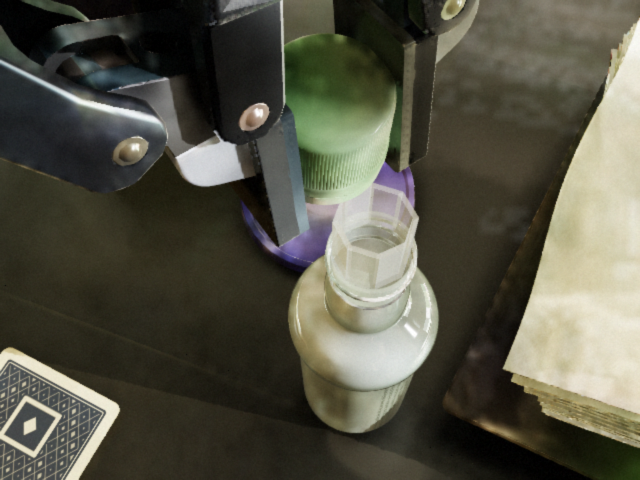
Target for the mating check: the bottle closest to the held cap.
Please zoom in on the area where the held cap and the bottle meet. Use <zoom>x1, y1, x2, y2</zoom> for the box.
<zoom>190, 40, 500, 350</zoom>
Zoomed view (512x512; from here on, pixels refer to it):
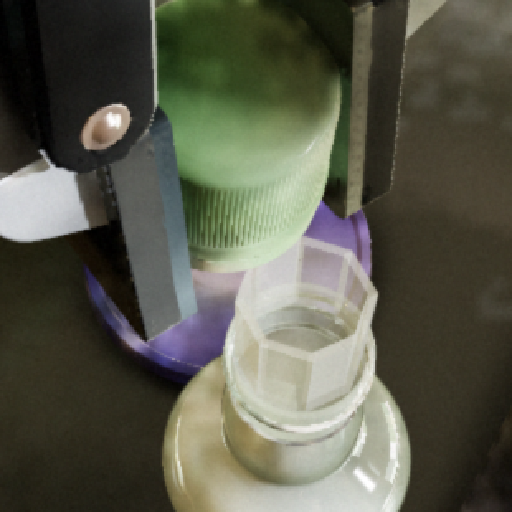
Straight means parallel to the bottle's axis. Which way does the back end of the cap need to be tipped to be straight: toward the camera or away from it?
The back end needs to be tipped away from the camera.
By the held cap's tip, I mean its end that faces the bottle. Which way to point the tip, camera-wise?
Toward the camera.
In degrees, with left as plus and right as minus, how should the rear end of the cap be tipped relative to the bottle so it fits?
+2.3°
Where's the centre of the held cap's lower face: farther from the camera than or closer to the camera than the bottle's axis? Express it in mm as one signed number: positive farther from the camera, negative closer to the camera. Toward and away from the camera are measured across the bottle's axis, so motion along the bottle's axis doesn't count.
1.3
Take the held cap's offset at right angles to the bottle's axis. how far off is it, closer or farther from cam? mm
farther, 1.3 mm
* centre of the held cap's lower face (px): [219, 182]
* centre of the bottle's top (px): [306, 297]
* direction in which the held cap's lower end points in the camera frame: [-0.02, 0.37, 0.93]
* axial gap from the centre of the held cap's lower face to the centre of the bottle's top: 27.3 mm
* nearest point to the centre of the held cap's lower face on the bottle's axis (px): [319, 196]
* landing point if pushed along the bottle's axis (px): [221, 284]
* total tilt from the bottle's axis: 4.4 degrees
